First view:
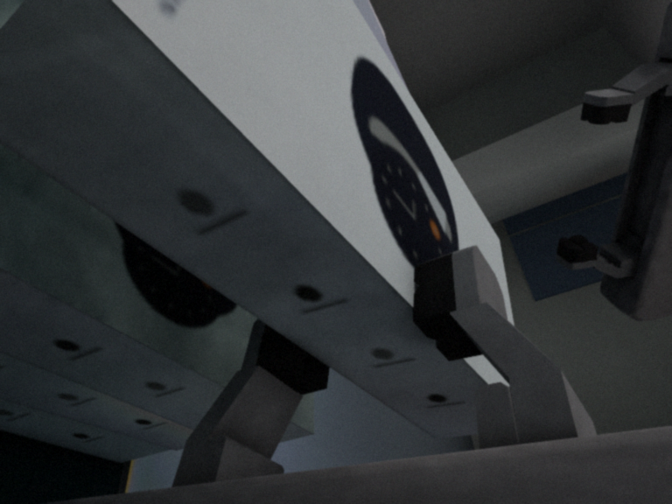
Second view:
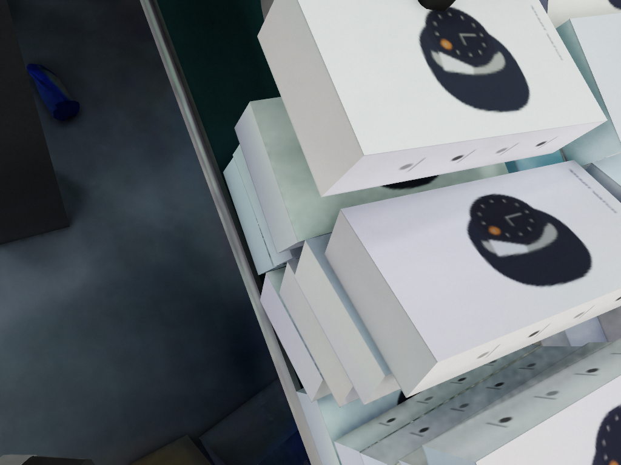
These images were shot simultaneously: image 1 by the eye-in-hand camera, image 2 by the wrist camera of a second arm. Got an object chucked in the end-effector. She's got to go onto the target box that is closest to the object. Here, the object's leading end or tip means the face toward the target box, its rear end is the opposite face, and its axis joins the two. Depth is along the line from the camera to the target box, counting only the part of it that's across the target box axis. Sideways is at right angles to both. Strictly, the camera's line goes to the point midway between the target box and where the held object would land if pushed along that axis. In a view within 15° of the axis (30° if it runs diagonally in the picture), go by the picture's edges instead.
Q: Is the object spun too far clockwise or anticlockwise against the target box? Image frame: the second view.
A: clockwise

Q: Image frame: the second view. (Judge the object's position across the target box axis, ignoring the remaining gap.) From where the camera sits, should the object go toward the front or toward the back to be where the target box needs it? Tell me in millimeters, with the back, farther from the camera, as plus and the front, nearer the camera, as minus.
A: +6.2 mm

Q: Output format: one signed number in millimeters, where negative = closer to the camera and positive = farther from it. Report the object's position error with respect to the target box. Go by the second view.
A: -6.2

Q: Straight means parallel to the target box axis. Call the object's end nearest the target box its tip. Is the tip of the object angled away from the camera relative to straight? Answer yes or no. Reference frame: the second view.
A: no

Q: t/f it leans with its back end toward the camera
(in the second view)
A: false

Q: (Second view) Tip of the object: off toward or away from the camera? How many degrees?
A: Toward, 8°

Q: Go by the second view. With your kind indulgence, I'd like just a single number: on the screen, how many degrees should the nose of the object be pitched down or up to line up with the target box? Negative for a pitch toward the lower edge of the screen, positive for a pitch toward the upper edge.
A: +6°

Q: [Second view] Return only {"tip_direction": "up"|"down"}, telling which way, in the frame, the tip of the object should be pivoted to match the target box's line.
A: {"tip_direction": "up"}

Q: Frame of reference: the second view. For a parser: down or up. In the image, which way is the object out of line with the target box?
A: up

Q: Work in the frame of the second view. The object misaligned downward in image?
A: No
